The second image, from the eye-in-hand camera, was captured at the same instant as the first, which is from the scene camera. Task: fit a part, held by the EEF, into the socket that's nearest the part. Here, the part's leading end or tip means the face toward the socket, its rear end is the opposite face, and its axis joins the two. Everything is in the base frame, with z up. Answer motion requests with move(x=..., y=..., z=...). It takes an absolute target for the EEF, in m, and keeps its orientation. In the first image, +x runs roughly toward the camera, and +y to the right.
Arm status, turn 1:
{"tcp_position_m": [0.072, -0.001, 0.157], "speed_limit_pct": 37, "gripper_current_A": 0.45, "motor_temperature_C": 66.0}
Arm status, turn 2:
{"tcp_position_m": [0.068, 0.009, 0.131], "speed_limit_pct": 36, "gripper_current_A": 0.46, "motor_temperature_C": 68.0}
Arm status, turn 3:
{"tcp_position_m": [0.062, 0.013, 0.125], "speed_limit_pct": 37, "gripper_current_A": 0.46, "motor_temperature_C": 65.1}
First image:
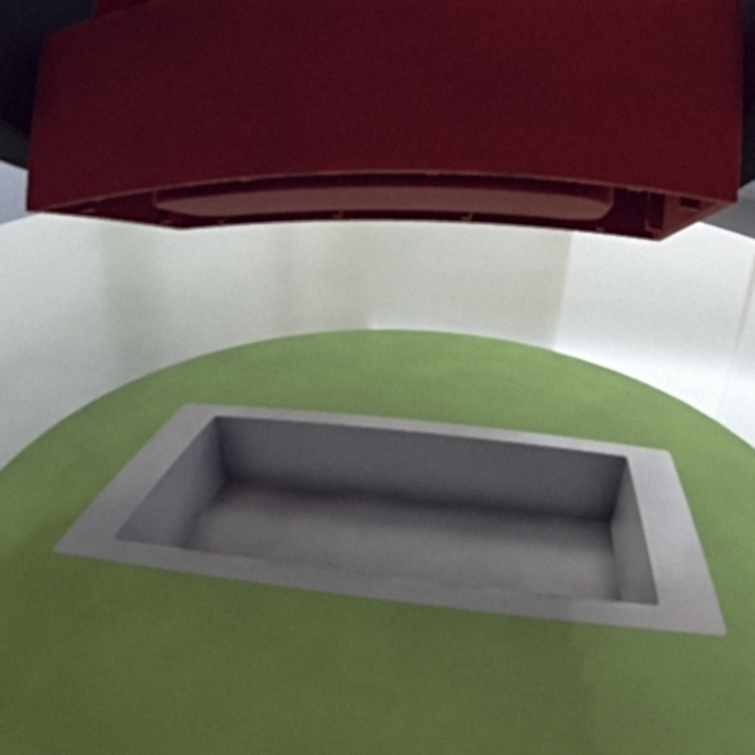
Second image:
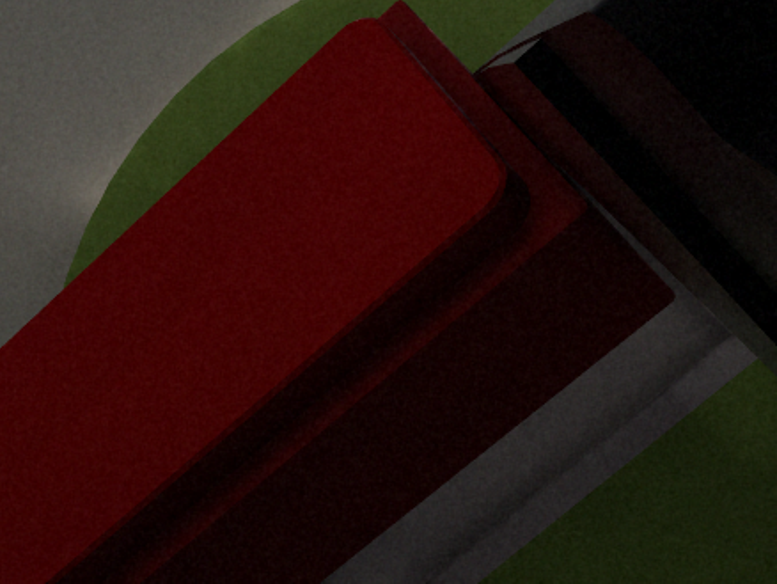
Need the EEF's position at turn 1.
[0.072, -0.001, 0.157]
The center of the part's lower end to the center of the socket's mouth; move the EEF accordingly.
move(x=0.060, y=0.016, z=0.089)
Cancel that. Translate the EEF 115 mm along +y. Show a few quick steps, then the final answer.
Now at [0.062, 0.013, 0.125]
Move by [0.000, 0.115, 0.000]
x: 0.062 + 0.000 = 0.062
y: 0.013 + 0.115 = 0.128
z: 0.125 + 0.000 = 0.125
Answer: move(x=0.062, y=0.128, z=0.125)
